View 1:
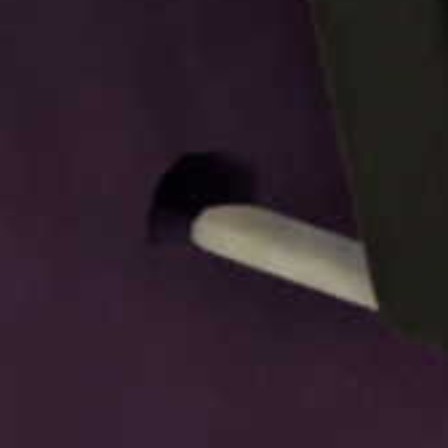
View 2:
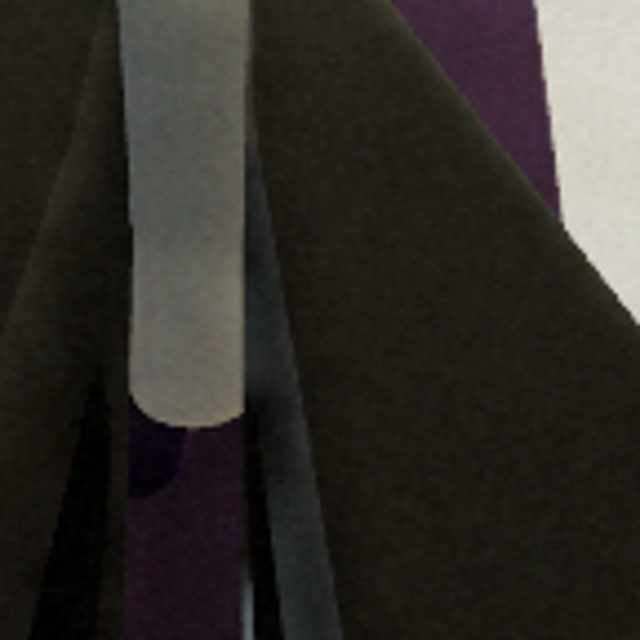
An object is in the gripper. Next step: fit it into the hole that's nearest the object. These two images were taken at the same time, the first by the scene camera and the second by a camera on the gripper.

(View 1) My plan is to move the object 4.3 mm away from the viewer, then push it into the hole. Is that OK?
Not yet. Tilt the object's tail end 3° toward the top of the picture and 9° toward the viewer, pivoting on its leading end. Then make that move, and push it straight in.
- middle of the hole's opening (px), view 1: [205, 195]
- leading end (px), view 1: [202, 214]
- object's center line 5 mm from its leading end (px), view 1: [274, 239]
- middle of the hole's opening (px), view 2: [98, 448]
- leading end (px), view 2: [193, 423]
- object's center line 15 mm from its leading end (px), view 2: [187, 225]
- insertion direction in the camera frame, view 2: [-0.09, 0.55, 0.83]
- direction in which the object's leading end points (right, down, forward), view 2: [0.04, 0.62, 0.78]
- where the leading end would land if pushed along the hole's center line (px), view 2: [184, 457]
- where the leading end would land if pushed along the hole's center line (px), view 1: [154, 200]

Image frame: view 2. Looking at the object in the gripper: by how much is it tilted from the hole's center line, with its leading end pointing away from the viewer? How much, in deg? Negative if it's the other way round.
-4

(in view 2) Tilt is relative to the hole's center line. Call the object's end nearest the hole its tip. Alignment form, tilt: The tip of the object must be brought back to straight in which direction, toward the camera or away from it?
The tip must be brought back 4° away from the camera.

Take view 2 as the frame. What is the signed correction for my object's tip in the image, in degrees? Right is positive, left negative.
-8°

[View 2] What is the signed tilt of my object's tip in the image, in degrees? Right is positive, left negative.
8°
